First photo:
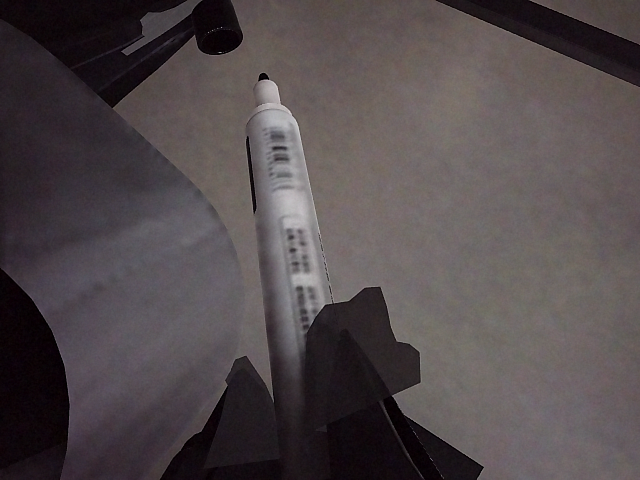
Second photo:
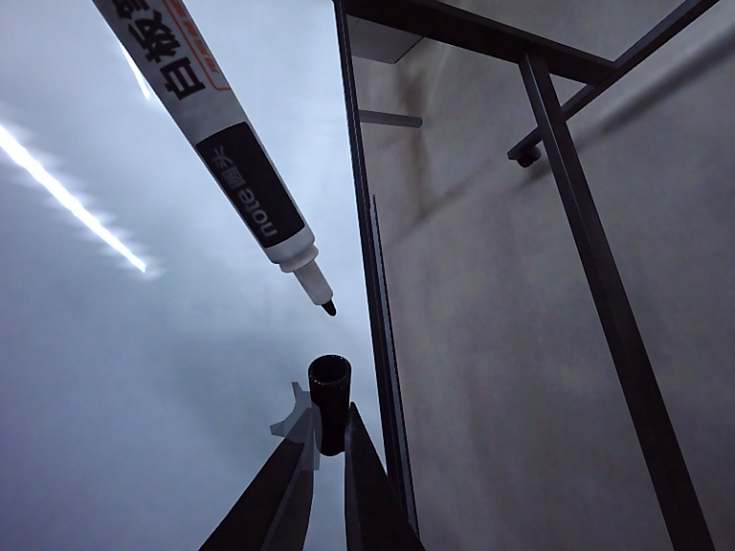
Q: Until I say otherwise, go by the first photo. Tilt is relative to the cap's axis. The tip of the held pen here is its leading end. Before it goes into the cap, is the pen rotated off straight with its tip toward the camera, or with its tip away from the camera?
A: It's rotated with its tip away from the camera.

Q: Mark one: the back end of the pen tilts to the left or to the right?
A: left

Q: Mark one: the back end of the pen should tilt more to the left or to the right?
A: right

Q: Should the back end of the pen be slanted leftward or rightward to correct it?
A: It should be slanted rightward.

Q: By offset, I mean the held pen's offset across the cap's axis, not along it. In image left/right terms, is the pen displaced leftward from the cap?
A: No
